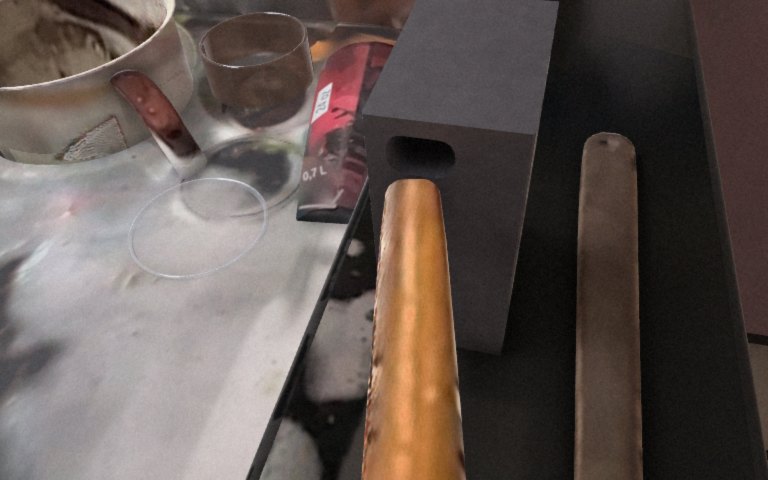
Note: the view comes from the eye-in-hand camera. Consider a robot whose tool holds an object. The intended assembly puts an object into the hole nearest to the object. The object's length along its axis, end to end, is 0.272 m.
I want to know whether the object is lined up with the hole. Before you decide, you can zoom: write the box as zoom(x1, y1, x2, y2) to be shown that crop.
zoom(220, 80, 550, 410)
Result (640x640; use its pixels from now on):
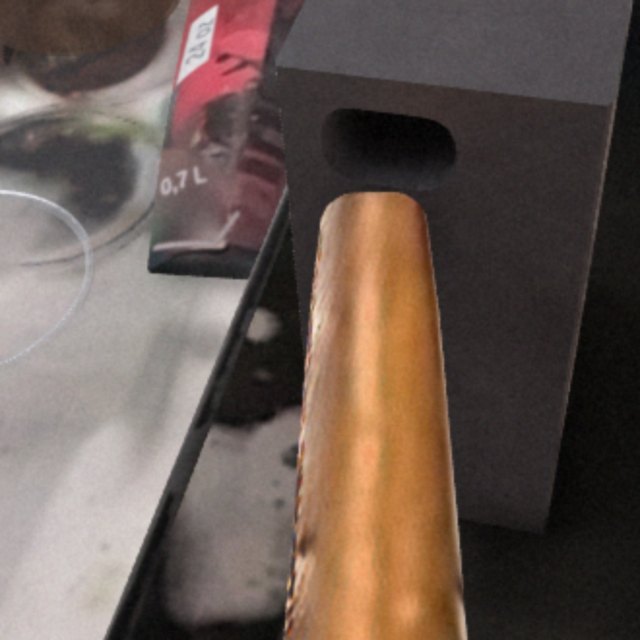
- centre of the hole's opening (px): [388, 150]
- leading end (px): [373, 216]
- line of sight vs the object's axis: 45°
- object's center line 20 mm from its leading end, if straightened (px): [323, 361]
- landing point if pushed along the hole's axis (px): [389, 172]

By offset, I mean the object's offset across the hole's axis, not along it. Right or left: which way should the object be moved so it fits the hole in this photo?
left

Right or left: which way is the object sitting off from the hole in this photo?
right

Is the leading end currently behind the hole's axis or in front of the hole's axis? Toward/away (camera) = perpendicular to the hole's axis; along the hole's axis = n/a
behind

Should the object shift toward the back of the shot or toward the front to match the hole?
Toward the front

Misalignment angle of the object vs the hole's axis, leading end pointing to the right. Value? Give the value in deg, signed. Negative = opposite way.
-14

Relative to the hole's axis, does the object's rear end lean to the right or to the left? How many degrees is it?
14° right
